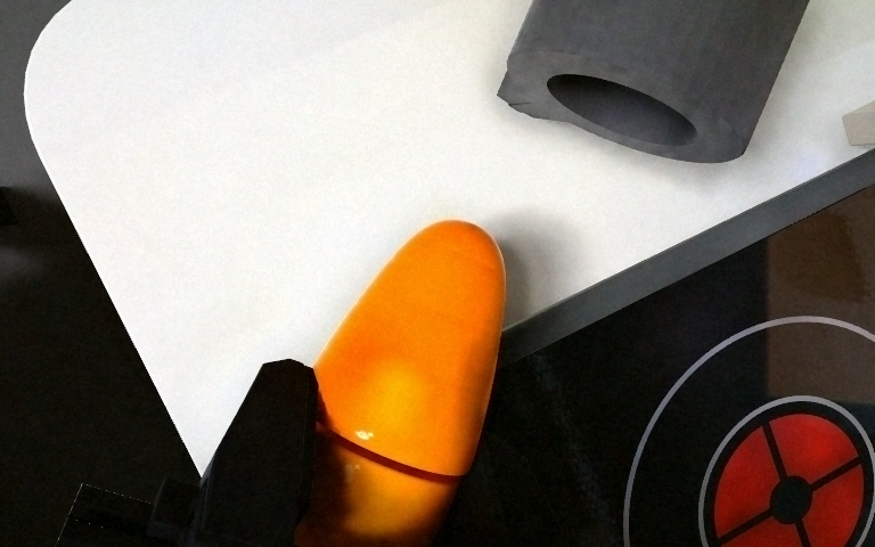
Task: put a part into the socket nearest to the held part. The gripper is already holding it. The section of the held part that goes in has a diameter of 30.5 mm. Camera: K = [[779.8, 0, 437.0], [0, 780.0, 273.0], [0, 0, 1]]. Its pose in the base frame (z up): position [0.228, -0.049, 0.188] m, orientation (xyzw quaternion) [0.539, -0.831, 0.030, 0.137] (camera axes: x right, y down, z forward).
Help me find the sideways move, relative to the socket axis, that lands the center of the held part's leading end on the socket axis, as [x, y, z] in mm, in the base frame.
[-14.2, -13.0, 1.8]
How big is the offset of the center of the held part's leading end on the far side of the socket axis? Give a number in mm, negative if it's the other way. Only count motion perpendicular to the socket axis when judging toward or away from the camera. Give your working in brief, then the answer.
Leading end at (473,223), socket at (620,111)
Gap along the axis ≈ 33.7 mm
Pushed straight in, it lands at (538,70)
Its miss has a component of 7.4 px to the near side
Scale that way ≈ 1.46 px/mm
Offset = 7.4 / 1.46 = 5.1 mm
Final answer: -5.1
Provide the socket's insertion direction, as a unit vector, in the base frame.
[0.68, -0.74, 0.00]
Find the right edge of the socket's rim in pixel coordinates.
(695,141)
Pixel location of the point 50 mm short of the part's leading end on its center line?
(374,452)
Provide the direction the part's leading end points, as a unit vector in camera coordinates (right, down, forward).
[0.40, -0.92, 0.01]
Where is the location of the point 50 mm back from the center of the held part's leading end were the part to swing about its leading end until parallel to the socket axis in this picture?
(375,452)
